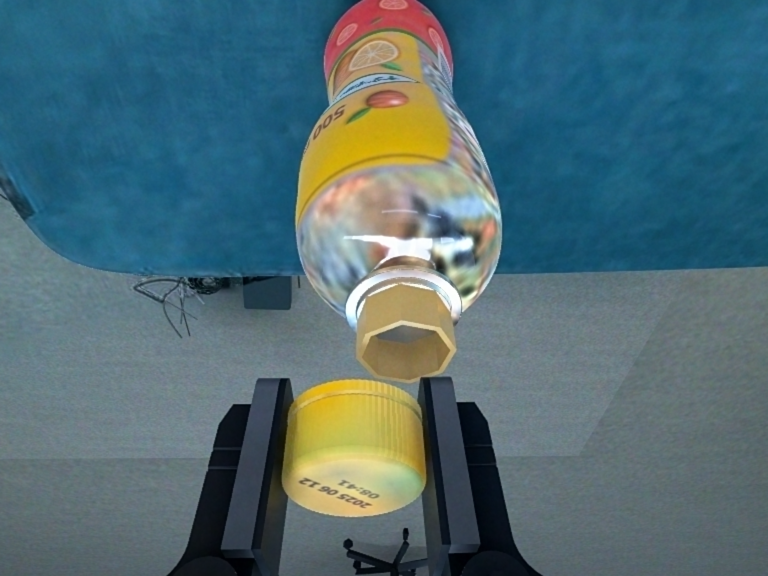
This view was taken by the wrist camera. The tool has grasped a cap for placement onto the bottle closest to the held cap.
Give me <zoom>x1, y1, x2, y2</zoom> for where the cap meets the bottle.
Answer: <zoom>180, 216, 540, 576</zoom>
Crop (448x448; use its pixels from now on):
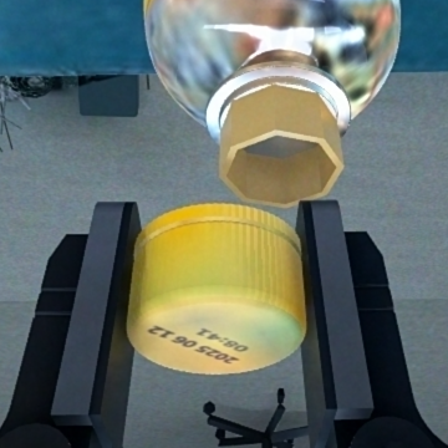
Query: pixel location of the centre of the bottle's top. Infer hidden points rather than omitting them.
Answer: (281, 171)
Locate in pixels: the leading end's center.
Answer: (218, 251)
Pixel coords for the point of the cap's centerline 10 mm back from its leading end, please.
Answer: (217, 302)
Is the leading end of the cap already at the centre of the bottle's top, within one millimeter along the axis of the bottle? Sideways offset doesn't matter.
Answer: no
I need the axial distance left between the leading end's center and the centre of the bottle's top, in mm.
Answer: 17 mm
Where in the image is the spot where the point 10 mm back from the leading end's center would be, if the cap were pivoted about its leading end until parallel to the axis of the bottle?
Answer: (216, 302)
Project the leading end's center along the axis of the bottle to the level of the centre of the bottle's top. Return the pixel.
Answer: (220, 178)
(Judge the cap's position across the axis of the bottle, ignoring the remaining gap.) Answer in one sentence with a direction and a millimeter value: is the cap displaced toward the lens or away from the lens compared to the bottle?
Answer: It is displaced 2 mm away from the lens.
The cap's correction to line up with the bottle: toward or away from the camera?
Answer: Toward
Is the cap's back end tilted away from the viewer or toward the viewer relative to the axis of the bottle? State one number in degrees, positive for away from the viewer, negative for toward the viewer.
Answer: 0
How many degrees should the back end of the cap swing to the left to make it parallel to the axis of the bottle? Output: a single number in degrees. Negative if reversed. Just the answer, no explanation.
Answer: 1
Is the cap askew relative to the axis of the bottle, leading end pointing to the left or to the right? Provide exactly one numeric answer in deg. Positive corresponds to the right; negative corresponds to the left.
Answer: -1
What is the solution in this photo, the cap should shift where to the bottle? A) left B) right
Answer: B
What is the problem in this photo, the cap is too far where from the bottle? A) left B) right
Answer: A
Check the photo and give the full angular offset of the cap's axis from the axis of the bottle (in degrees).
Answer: 1 deg
